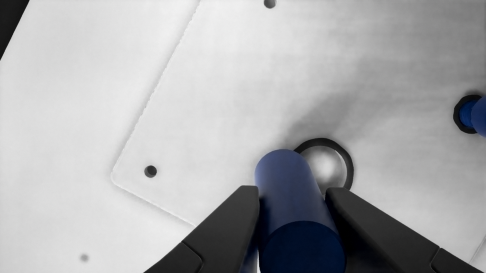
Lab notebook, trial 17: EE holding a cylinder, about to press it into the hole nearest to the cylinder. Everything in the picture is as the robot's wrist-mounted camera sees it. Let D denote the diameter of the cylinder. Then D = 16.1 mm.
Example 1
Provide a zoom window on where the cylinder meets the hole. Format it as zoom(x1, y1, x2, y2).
zoom(150, 53, 370, 273)
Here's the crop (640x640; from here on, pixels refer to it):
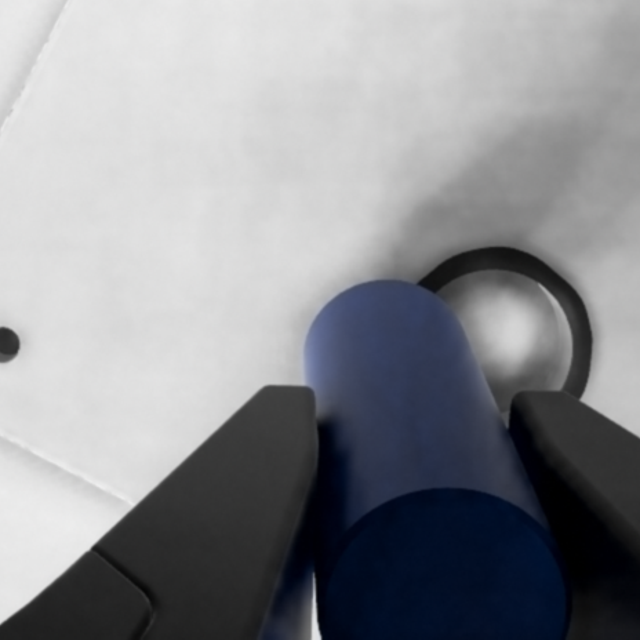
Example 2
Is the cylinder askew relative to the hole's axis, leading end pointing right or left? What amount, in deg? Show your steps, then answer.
Leading end at [385, 357]
30 mm back along its center line: [415, 483]
If it were straight, that would be at [421, 430]
The difference has a component of 5.5 px left
At about 13.09 px/mm, that's 5.5 / 13.09 = 0.4 mm
Its rear end leans asin(0.4 / 30) = 1° that way, so its leading end points right
=> right, 1°
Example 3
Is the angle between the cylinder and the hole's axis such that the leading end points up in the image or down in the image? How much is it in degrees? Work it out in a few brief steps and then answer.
Leading end at [385, 357]
30 mm back along its center line: [415, 483]
If it were straight, that would be at [421, 430]
The difference has a component of 54.1 px down in the image
At about 12.84 px/mm, that's 54.1 / 12.84 = 4.2 mm
Its rear end leans asin(4.2 / 30) = 8° that way, so its leading end points up in the image
=> up, 8°
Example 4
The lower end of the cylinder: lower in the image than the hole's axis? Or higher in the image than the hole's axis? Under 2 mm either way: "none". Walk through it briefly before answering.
Leading end at [385, 357], hole at [492, 351]
Gap along the axis ≈ 8.7 mm
Pushed straight in, it lands at [377, 342]
Its miss has a component of 8.7 px up in the image
Scale that way ≈ 9.48 px/mm
Offset = 8.7 / 9.48 = 0.9 mm
=> none
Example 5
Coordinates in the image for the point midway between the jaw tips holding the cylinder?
[389, 449]
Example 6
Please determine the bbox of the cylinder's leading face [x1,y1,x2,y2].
[302, 278, 467, 435]
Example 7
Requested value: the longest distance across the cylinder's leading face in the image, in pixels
166 px
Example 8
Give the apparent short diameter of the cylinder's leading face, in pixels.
156 px
